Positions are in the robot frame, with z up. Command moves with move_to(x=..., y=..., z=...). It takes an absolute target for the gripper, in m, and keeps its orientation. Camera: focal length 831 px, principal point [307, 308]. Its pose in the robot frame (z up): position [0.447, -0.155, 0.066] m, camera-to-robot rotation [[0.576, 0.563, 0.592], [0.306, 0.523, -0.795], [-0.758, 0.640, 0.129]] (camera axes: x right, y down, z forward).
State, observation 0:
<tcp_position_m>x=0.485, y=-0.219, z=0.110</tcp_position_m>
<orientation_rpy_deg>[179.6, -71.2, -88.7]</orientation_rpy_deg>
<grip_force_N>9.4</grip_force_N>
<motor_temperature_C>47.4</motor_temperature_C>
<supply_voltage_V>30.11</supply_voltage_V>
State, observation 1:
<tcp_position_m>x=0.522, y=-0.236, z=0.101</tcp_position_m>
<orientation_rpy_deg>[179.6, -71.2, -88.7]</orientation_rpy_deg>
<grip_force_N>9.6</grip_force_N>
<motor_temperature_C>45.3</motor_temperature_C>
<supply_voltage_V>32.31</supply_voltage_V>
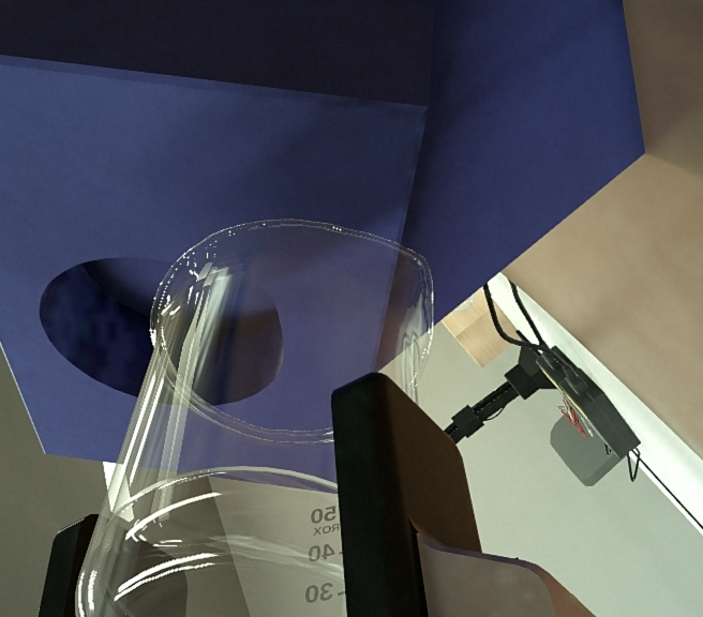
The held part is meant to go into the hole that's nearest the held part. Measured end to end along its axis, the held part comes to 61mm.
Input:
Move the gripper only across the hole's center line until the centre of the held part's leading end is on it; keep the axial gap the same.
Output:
move_to(x=0.520, y=-0.253, z=0.129)
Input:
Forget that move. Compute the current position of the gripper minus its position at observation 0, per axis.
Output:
x=0.037, y=-0.017, z=-0.009
